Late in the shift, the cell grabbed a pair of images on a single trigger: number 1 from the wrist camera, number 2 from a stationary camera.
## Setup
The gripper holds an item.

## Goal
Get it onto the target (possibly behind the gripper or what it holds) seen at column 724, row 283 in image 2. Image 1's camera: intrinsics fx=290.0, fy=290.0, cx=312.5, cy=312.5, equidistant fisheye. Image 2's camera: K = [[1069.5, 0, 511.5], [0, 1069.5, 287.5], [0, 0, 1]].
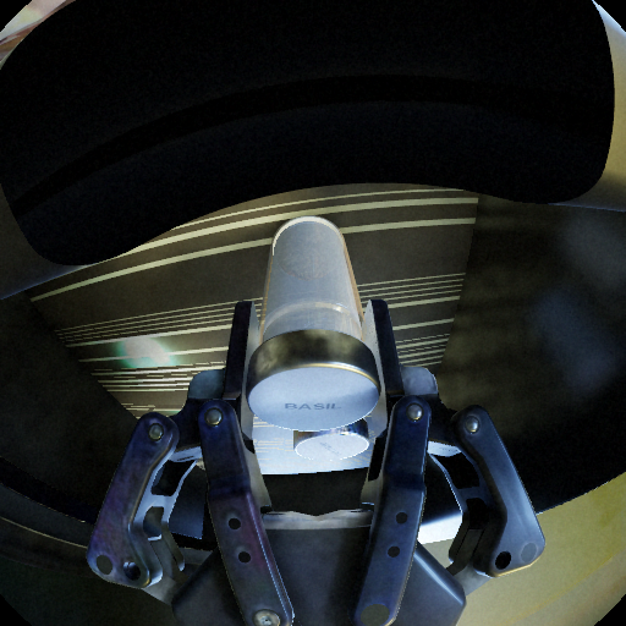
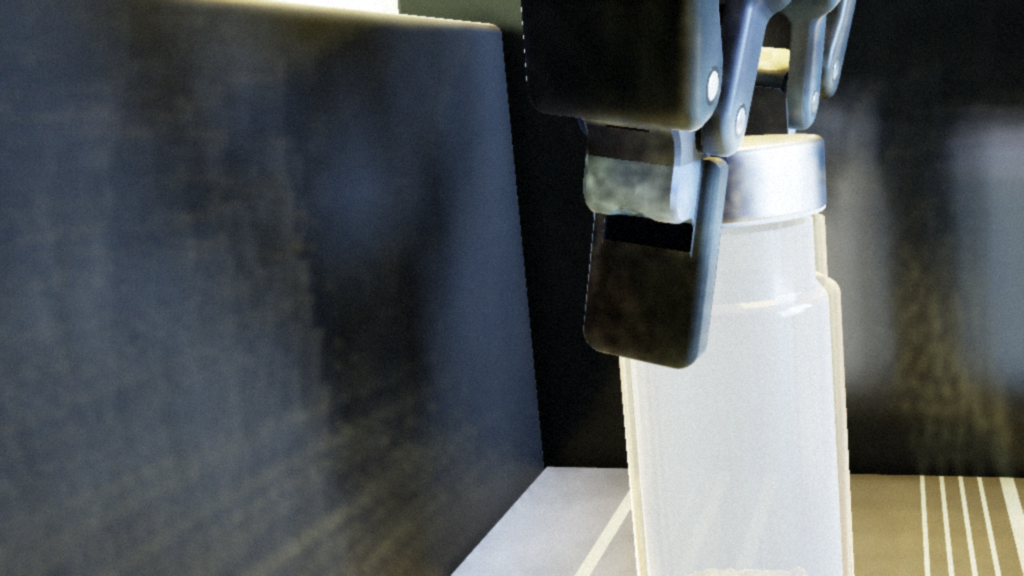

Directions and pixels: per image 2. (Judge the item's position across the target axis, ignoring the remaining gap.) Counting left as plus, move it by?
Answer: -2.2 mm

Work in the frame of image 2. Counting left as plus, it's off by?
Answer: 2.2 mm
